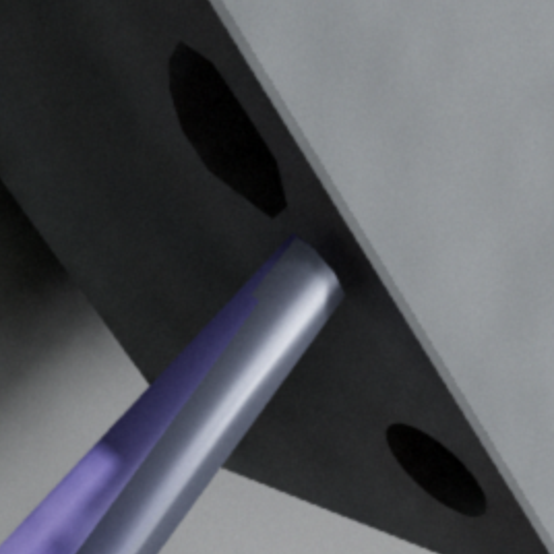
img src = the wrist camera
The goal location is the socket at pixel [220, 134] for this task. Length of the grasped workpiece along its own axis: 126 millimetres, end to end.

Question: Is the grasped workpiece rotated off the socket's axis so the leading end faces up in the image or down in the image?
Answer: up
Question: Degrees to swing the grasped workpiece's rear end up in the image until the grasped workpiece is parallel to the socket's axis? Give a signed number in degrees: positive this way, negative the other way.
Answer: 5
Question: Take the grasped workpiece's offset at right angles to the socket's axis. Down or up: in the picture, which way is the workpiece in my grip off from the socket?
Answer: down
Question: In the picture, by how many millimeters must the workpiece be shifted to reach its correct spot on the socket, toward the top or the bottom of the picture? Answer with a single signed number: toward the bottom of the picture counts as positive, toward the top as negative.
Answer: -10 mm
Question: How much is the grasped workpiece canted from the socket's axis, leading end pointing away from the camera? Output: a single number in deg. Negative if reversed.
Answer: 0
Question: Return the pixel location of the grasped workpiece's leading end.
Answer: (317, 267)
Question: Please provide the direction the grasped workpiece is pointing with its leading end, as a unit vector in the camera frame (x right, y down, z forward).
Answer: [0.64, -0.70, 0.31]
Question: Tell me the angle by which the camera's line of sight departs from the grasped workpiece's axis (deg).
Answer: 66°
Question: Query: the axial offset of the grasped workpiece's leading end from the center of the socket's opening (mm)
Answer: 1 mm
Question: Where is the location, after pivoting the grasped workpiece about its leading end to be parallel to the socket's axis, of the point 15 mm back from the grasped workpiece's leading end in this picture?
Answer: (144, 432)
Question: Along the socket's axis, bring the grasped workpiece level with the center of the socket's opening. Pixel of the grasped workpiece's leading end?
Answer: (330, 255)
